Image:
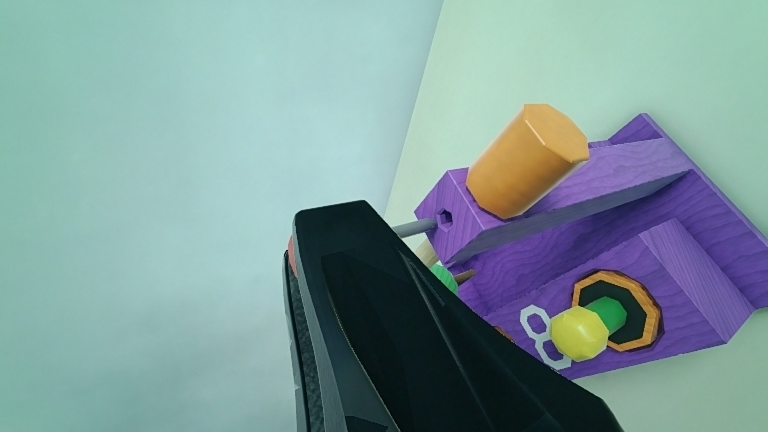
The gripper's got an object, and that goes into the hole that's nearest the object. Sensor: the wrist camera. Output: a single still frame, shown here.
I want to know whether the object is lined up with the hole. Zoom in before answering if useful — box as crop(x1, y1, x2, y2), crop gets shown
crop(370, 160, 470, 260)
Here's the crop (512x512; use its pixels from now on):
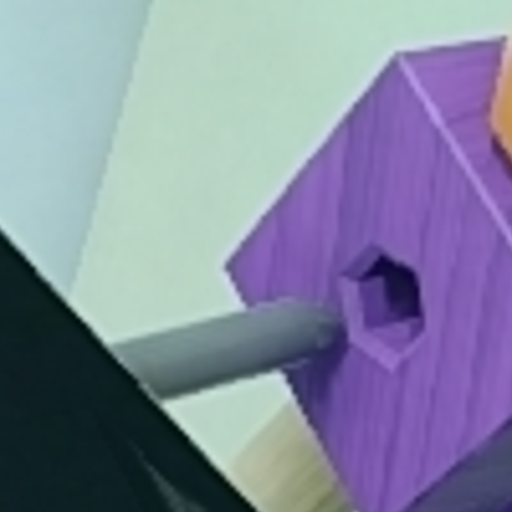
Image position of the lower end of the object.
[332, 321]
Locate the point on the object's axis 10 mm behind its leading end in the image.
[210, 353]
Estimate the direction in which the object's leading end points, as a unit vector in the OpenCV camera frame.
[0.83, -0.19, 0.53]
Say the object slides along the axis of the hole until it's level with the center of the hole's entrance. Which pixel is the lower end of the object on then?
[337, 320]
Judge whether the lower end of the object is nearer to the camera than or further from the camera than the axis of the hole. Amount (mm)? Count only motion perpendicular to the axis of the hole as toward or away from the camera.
Further, 4.4 mm
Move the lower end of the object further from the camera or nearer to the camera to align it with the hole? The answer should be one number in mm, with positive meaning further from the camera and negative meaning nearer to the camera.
-4.4
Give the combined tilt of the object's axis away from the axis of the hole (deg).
1°
